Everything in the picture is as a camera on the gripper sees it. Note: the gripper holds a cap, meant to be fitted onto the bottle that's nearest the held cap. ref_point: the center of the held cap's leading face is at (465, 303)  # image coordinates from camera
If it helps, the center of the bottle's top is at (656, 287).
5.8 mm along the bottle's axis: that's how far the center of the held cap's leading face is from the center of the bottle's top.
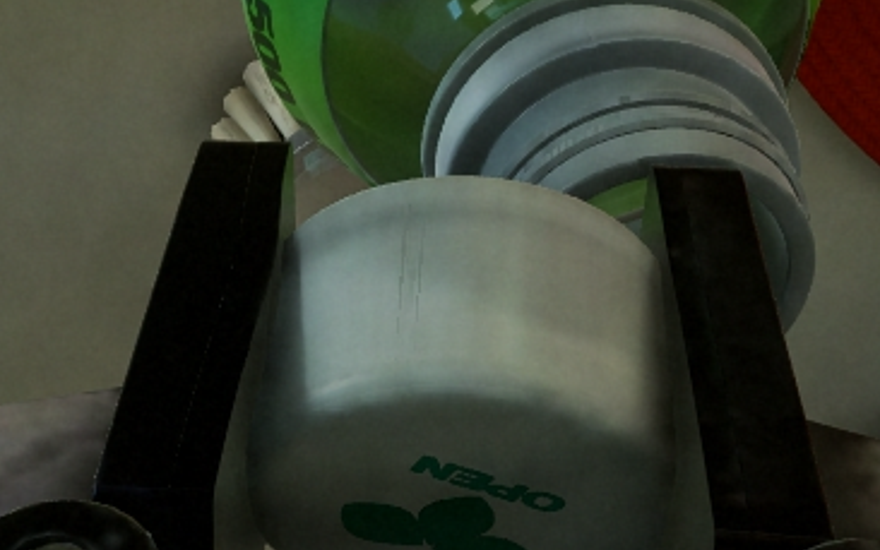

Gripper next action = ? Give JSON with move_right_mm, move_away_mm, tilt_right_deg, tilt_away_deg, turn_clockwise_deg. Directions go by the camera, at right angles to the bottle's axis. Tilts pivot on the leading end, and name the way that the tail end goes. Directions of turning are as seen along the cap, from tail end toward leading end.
{"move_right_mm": 14.2, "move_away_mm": 8.3, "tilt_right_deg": 11, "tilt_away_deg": -11, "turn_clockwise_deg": 0}

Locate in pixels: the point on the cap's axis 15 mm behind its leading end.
(460, 484)

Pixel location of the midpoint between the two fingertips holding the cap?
(466, 257)

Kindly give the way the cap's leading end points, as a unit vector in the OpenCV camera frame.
[0.05, -0.72, 0.69]

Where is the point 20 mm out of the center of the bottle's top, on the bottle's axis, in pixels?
(723, 475)

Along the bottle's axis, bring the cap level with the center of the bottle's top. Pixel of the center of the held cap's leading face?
(455, 254)
